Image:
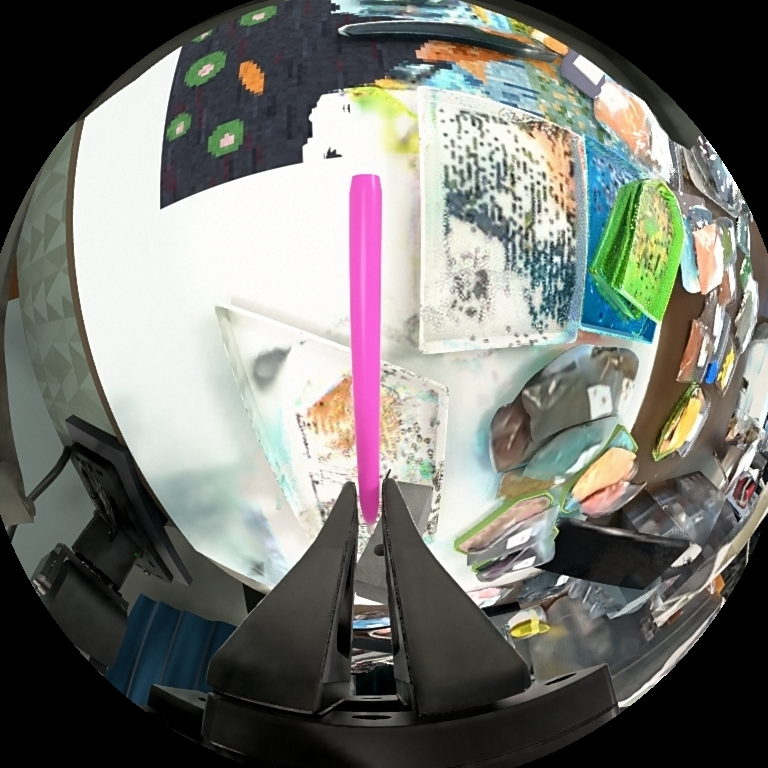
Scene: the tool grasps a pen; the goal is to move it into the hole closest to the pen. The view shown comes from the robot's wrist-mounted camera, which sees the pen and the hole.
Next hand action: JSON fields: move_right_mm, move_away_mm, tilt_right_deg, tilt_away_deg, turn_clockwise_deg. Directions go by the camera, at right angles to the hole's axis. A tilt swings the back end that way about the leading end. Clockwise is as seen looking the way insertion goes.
{"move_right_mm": 2.8, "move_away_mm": -2.1, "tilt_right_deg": -5, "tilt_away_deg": 7, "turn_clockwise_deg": 0}
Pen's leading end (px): (370, 531)
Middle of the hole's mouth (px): (381, 550)
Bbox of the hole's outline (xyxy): [373, 543, 389, 556]
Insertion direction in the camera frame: [0.10, 0.91, 0.39]
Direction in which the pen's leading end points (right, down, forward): [-0.01, 0.88, 0.48]
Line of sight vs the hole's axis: 33 degrees
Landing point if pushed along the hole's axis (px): (374, 547)
